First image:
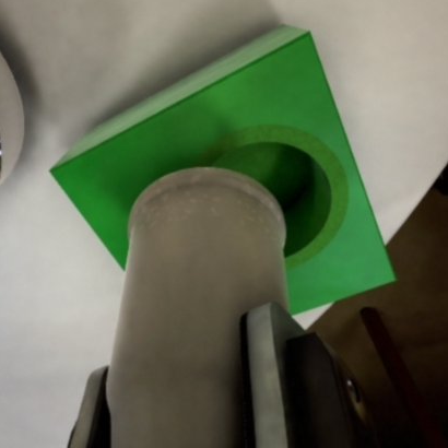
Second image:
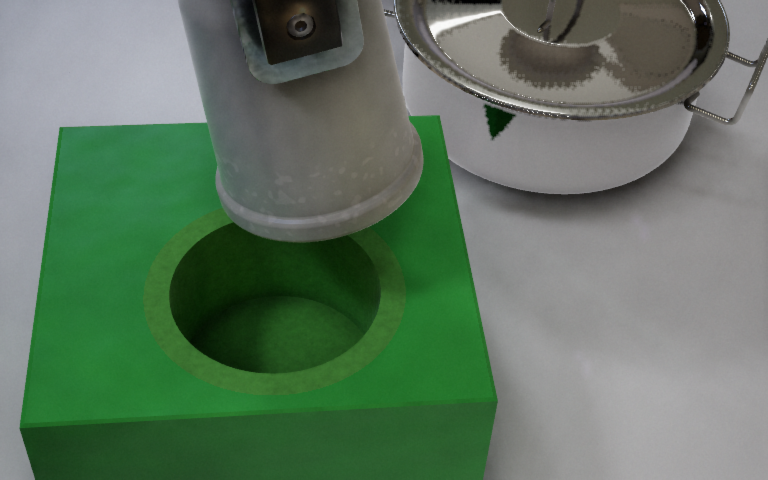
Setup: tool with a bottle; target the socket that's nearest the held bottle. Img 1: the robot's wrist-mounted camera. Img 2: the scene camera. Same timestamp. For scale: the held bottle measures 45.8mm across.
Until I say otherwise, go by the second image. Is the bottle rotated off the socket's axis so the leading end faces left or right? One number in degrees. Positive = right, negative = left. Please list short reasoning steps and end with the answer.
Leading end at (321,176)
20 mm back along its center line: (304,102)
If it were straight, that would be at (322,106)
The difference has a component of 18.1 px left
At about 4.78 px/mm, that's 18.1 / 4.78 = 3.8 mm
Its back end leans asin(3.8 / 20) = 11° that way, so its leading end points right
Final answer: 11
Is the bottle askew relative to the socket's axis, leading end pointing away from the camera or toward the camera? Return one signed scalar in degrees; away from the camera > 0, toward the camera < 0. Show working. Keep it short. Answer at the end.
If it were straight, the bottle would be seen about 47° from end-on
It's seen about 53° from end-on
Its back end leans 53 - 47 = 6° away from the camera, so its leading end points toward the camera
Final answer: -6
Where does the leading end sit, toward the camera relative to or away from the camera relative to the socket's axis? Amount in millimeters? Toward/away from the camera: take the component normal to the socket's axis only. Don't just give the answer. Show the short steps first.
The second image: leading end at (321,176), socket at (275,289)
The first image: leading end at (206,228), socket at (261,207)
Let g be the gap along the axis, d the offset away from the second image's camera, and s the offset to the right in the second image
s ≈ 10.5 mm
In the second image it looks 24.6 mm out along the axis: 0.66 g + 0.75 d - 0.02 s = 24.6
In the first image it looks -17.5 mm across the axis (right is positive): -0.99 d - 0.13 s = -17.5
Solving: g = 19.1 mm, d = 16.3 mm
Final answer: Away, 16.3 mm
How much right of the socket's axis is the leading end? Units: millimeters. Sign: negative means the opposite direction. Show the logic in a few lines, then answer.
Leading end at (321,176), socket at (275,289)
Gap along the axis ≈ 19.0 mm
Pushed straight in, it lands at (321,236)
Its miss has a component of 46.1 px right
Scale that way ≈ 4.4 px/mm
Offset = 46.1 / 4.4 = 10.5 mm
Final answer: 10.5
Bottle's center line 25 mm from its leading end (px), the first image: (204,297)
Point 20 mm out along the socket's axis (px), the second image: (273,226)
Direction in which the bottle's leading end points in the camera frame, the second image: [0.15, 0.75, 0.64]
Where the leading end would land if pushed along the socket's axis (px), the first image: (206,200)
